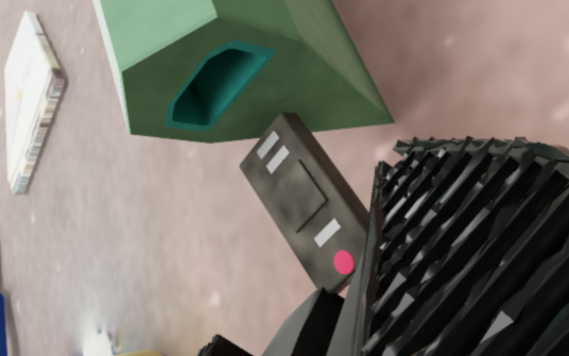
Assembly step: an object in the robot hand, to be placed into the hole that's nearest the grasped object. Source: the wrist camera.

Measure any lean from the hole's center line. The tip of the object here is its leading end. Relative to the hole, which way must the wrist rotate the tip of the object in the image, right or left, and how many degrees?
Right, 11 degrees
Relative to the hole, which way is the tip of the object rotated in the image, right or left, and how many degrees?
Left, 11 degrees
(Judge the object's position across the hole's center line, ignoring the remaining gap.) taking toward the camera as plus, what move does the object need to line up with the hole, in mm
+11 mm
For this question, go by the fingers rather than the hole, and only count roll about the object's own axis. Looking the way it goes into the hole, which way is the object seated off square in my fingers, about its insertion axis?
Clockwise
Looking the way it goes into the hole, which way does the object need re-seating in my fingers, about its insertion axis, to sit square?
Counterclockwise
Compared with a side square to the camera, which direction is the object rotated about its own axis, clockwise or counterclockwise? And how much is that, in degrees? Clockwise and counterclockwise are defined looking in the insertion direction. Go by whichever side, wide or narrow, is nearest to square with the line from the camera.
counterclockwise, 34°
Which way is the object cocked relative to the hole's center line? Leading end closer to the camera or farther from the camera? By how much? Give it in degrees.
closer, 2°
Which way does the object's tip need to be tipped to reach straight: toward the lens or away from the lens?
Away from the lens, by 2°.
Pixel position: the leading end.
(266, 138)
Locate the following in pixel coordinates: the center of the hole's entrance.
(213, 89)
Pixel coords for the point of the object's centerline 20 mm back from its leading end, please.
(334, 239)
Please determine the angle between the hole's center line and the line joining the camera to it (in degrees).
54°
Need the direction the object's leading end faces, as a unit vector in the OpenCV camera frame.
[-0.52, -0.76, 0.39]
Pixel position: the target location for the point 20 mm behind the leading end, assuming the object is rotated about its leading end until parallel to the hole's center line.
(310, 250)
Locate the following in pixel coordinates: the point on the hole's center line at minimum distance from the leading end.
(222, 114)
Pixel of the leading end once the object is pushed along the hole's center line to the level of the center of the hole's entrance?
(257, 115)
